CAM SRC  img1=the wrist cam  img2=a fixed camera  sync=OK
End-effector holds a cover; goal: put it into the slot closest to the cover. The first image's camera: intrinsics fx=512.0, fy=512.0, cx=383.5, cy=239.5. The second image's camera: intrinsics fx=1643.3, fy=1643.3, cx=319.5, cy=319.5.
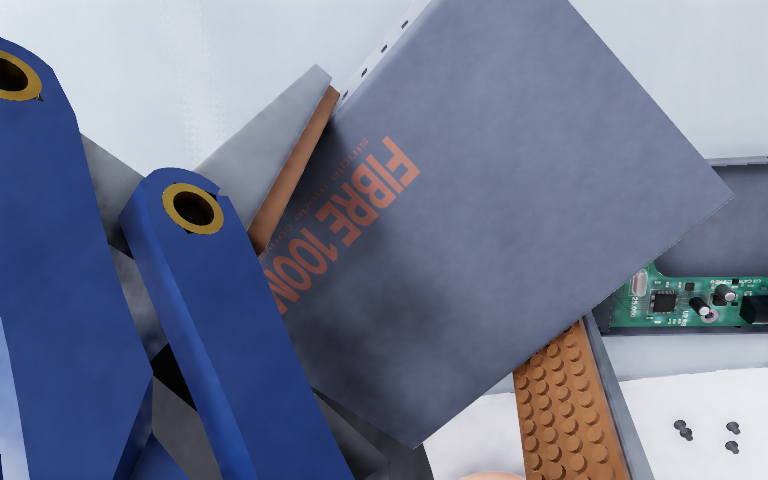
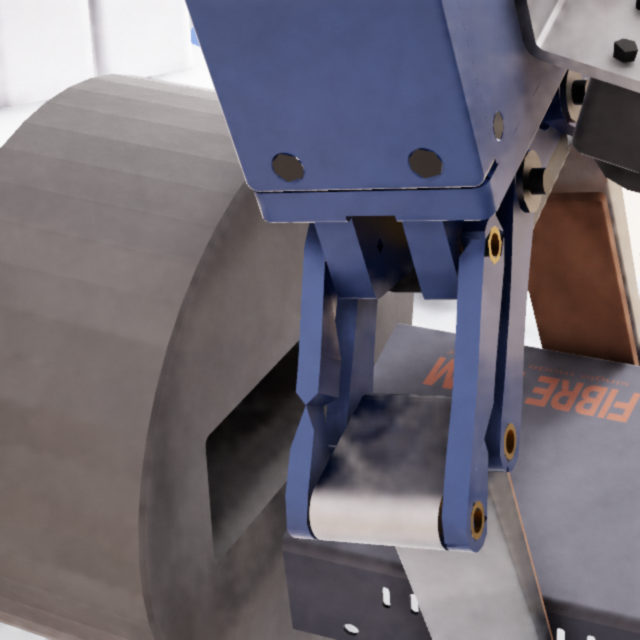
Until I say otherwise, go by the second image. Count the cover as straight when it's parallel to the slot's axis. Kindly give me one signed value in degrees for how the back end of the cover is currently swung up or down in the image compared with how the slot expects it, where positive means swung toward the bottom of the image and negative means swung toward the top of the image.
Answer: -3°

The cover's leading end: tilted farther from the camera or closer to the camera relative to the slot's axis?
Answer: Closer

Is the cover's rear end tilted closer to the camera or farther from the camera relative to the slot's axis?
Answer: Farther

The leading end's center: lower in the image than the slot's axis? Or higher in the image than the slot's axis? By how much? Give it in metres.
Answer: 0.0100 m lower

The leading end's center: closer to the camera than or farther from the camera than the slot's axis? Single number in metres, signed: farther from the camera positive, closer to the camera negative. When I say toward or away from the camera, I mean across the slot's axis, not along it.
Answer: 0.0120

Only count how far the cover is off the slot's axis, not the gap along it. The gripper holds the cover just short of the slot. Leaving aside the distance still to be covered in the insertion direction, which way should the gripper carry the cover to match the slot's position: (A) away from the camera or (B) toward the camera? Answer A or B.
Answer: B

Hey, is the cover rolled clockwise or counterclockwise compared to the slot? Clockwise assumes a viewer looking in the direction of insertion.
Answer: Counterclockwise
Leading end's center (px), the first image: (312, 348)
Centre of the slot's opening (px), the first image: (280, 415)
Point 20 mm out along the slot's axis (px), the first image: (338, 370)
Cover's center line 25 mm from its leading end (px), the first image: (375, 286)
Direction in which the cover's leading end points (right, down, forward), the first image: [-0.67, 0.67, 0.32]
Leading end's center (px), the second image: (348, 467)
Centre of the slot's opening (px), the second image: (298, 405)
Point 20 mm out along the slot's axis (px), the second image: (384, 427)
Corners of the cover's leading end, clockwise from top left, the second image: (398, 320), (403, 407), (292, 628), (281, 539)
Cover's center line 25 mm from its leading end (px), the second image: (459, 490)
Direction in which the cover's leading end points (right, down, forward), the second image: [-0.93, -0.17, 0.33]
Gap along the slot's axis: 0.0099 m
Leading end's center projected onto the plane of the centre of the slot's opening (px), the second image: (307, 456)
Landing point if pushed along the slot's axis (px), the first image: (287, 368)
